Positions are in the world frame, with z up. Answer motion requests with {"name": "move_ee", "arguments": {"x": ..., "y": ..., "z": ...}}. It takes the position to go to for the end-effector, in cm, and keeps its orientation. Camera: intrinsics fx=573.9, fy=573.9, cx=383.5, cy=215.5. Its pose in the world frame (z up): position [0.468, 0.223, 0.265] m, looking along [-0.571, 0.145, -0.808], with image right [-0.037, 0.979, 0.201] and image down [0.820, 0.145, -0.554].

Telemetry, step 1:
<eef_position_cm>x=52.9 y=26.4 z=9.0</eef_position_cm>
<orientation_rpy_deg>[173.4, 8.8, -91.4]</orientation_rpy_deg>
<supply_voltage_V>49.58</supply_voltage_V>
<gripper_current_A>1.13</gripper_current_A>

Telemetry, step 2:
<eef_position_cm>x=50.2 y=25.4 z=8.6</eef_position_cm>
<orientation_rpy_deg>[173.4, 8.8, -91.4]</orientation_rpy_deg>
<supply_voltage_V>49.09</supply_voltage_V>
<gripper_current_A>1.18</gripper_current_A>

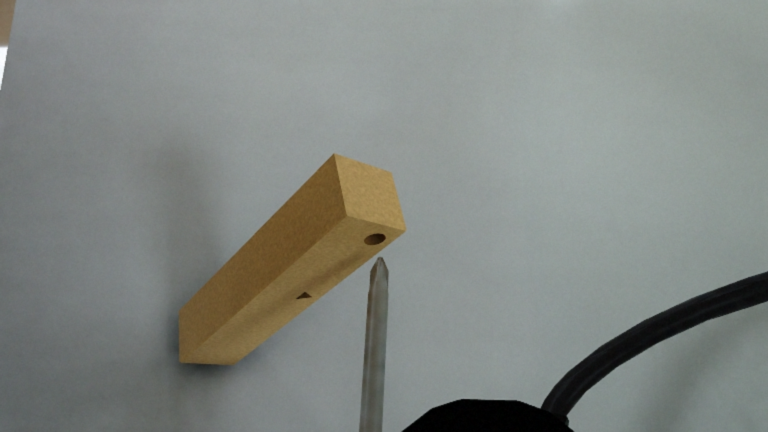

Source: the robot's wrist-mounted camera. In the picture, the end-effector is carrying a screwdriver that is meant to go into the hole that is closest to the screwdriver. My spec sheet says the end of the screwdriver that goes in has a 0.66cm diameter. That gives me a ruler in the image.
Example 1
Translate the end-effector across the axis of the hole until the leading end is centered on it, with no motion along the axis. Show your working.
Now at x=50.2 y=25.4 z=8.6
Move by x=0.0 y=-0.1 z=0.2
x: 50.2 + 0.0 = 50.2
y: 25.4 - 0.1 = 25.3
z: 8.6 + 0.2 = 8.8
Answer: {"name": "move_ee", "arguments": {"x": 50.2, "y": 25.3, "z": 8.8}}
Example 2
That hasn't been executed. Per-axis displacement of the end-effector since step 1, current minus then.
x=-2.7 y=-1.0 z=-0.4
